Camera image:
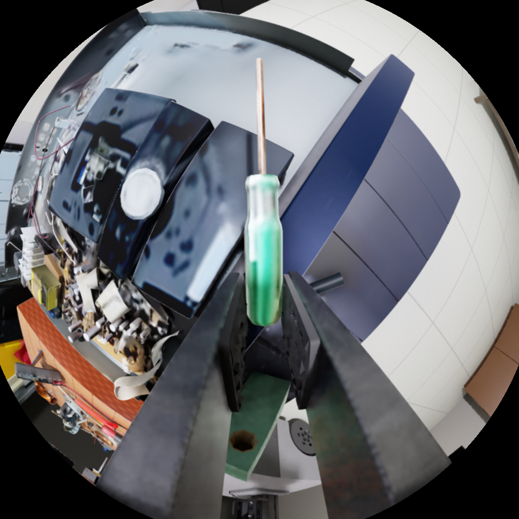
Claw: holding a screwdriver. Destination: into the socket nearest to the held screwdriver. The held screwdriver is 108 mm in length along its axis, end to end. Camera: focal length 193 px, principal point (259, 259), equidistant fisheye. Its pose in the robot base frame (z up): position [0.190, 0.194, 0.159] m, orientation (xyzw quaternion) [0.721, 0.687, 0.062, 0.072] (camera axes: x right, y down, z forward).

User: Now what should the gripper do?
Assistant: Tilt the screwdriver's rear end 5° to the right and 5° away from the viewer, pivoting on its leading end. Shift the screwdriver 6 mm to the left. Then slide it straight in.
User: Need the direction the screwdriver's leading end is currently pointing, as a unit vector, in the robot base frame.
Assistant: [1.00, -0.03, -0.08]
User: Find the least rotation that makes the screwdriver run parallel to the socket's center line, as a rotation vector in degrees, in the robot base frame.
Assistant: [-1, -5, -5]
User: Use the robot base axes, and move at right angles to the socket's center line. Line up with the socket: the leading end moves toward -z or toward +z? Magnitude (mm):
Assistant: 0 mm
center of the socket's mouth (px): (243, 440)
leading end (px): (264, 318)
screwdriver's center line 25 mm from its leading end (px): (263, 259)
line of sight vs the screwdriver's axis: 57°
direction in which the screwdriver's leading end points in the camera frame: [0.02, 0.96, 0.27]
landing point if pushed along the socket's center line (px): (251, 441)
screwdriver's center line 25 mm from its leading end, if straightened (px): (270, 258)
